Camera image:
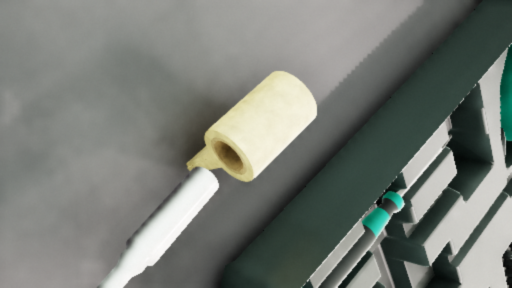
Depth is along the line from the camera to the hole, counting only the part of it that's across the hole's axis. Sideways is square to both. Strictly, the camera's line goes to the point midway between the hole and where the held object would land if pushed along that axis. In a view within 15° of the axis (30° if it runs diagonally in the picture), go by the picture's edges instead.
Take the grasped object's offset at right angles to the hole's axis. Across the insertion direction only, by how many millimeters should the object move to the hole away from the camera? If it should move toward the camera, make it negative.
-2.7 mm
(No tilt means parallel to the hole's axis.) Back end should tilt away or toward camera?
away
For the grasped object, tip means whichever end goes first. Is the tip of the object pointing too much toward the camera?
No
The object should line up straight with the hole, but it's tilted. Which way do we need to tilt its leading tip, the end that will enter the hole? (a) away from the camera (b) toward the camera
b
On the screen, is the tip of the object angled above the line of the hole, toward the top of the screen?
Yes
